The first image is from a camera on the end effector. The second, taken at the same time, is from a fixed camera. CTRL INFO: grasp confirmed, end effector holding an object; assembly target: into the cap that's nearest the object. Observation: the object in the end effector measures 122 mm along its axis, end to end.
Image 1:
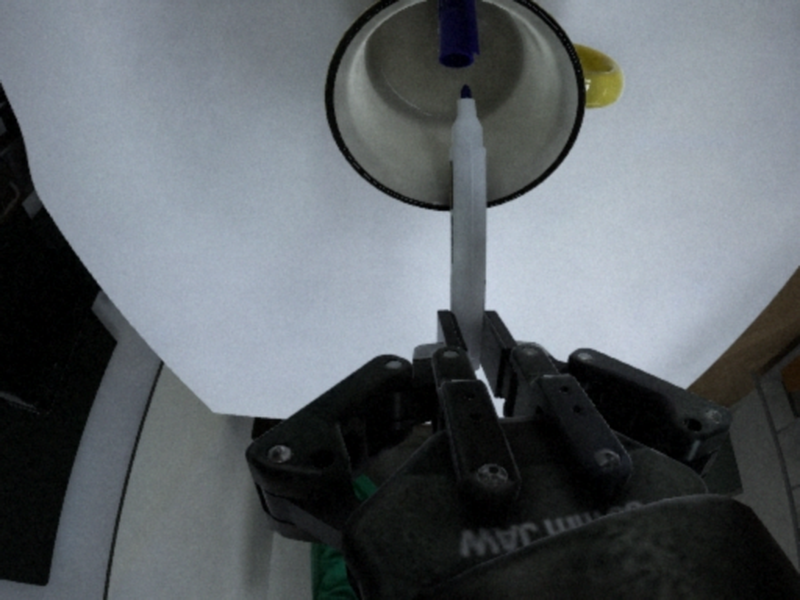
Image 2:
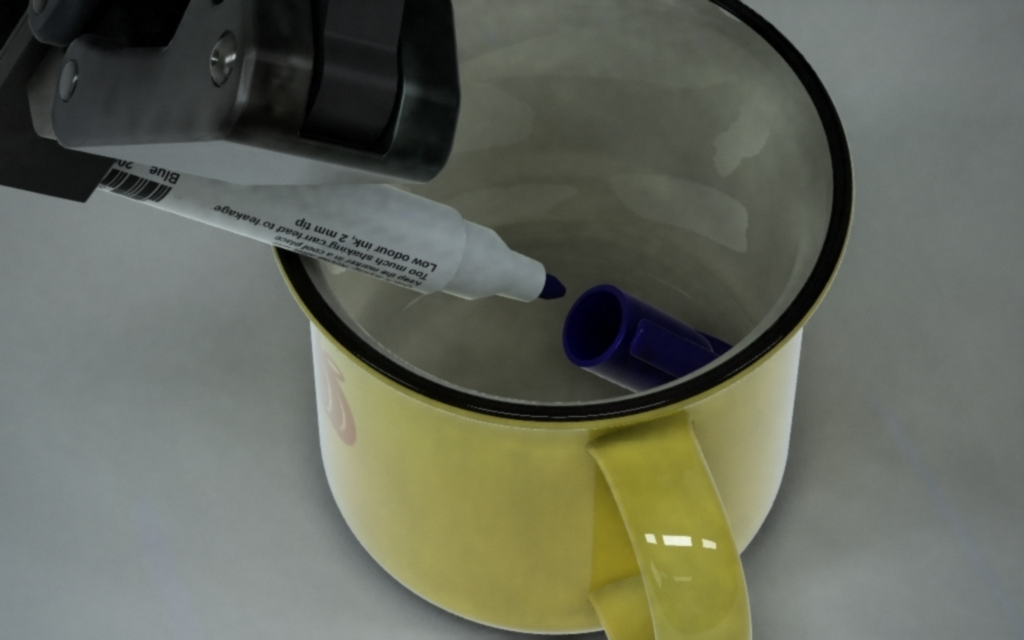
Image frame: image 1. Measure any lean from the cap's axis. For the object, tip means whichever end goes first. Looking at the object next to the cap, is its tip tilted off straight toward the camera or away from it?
Its tip is tilted off toward the camera.

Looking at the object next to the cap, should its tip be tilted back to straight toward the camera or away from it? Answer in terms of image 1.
Its tip should be tilted back away from the camera.

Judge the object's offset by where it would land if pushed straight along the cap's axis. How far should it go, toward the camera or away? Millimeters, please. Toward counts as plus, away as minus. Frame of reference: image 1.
-5.9 mm

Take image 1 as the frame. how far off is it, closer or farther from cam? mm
closer, 5.9 mm

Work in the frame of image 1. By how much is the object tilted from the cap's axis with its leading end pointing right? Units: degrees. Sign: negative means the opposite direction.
-1

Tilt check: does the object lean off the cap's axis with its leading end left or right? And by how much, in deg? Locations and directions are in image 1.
Left, 1°

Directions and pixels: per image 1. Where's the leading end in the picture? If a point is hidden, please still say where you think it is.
[465, 84]

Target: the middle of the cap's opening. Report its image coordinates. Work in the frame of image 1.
[456, 60]

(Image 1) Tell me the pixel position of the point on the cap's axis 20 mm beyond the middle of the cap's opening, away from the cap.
[456, 99]

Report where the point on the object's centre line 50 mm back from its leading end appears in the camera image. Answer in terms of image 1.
[468, 199]

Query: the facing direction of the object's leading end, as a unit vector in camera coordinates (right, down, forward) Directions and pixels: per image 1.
[-0.01, -0.98, -0.19]

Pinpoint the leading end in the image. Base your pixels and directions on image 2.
[564, 292]

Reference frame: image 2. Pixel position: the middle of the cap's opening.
[594, 325]

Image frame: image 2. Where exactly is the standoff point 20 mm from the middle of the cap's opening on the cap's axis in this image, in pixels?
[517, 287]

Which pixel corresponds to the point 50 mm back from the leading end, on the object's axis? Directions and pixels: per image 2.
[332, 215]

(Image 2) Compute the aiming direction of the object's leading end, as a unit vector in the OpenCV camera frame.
[0.75, 0.24, 0.61]

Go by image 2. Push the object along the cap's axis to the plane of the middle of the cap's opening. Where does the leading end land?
[623, 321]

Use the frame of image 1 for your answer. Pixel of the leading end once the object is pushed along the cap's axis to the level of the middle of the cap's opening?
[464, 54]
